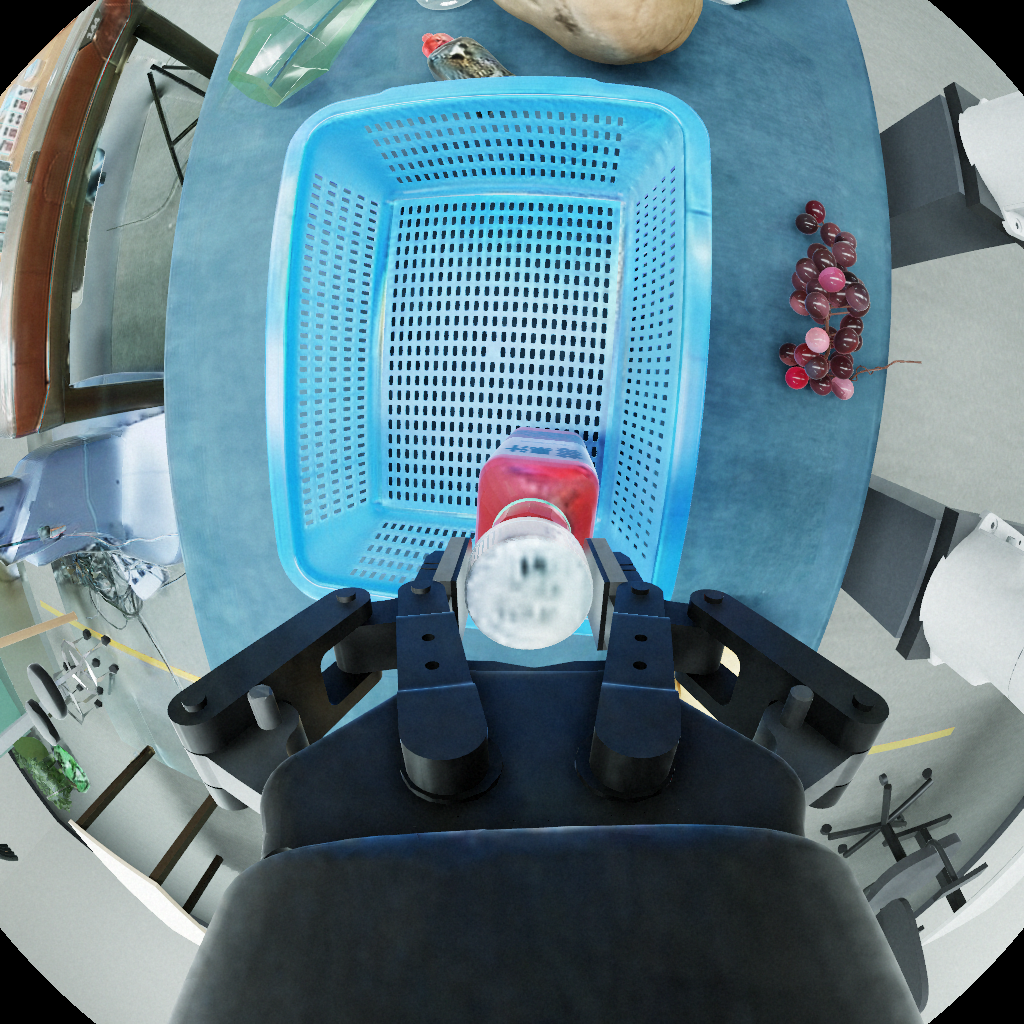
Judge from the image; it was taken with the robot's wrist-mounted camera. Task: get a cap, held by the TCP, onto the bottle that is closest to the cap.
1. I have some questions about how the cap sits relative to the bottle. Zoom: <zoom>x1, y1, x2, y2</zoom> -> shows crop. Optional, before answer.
<zoom>400, 450, 610, 660</zoom>
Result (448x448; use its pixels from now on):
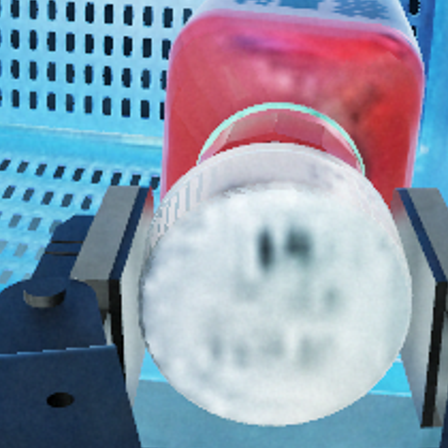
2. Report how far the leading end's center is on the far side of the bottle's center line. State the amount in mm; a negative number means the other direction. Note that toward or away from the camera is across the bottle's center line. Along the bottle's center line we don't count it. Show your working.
Leading end at (272, 265), bottle at (273, 221)
Gap along the axis ≈ 28.6 mm
Pushed straight on, it lands at (284, 199)
Its miss has a component of 23.4 px nearer to the camera
Scale that way ≈ 5.04 px/mm
Offset = 23.4 / 5.04 = 4.6 mm
Answer: -4.6
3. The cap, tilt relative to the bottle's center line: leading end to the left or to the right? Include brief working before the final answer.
Leading end at (272, 265)
10 mm back along its center line: (274, 293)
If it were straight, that would be at (267, 293)
The difference has a component of 7.0 px to the right
At about 6.84 px/mm, that's 7.0 / 6.84 = 1.0 mm
Its rear end leans asin(1.0 / 10) = 6° that way, so its leading end points to the left
Answer: left
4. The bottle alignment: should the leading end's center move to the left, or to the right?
left
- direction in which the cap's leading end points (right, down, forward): [0.01, -0.29, 0.96]
